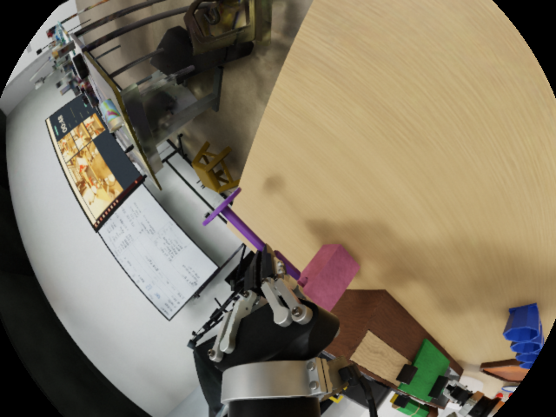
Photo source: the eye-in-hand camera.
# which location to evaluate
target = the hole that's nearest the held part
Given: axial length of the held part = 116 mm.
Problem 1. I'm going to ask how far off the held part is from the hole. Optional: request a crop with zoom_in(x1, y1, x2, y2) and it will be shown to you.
zoom_in(240, 220, 340, 320)
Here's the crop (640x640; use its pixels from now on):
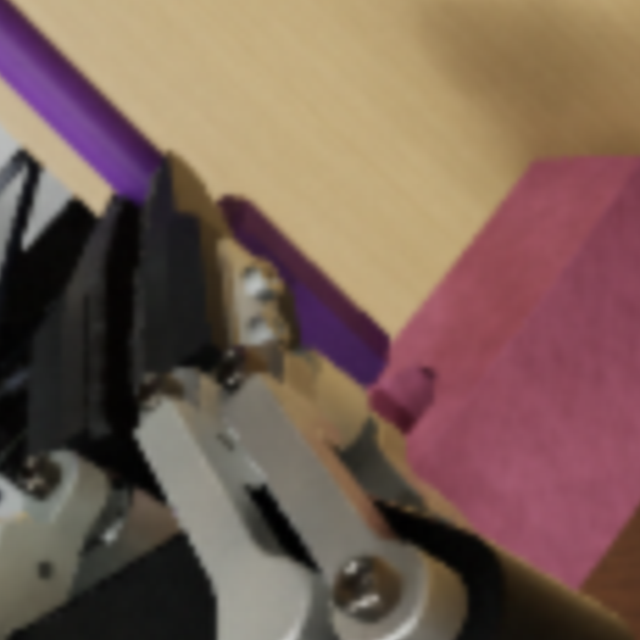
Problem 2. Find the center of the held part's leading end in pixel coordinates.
(352, 374)
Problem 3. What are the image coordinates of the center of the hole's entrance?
(390, 411)
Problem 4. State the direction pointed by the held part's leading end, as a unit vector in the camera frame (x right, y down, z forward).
[0.66, 0.72, 0.23]
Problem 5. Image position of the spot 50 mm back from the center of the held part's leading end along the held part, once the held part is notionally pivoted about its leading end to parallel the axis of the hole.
(156, 187)
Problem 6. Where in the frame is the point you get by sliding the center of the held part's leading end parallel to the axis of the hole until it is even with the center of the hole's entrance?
(397, 415)
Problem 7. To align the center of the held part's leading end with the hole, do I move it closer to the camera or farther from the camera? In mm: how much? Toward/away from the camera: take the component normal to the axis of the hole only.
Unclear from this view: somewhere between 1 mm farther and 11 mm farther. I'd look again from closer, or from another side.
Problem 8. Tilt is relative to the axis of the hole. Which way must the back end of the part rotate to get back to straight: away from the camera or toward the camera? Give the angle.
Away from the camera, 5°
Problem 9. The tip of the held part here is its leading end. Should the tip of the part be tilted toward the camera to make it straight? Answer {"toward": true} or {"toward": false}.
{"toward": true}
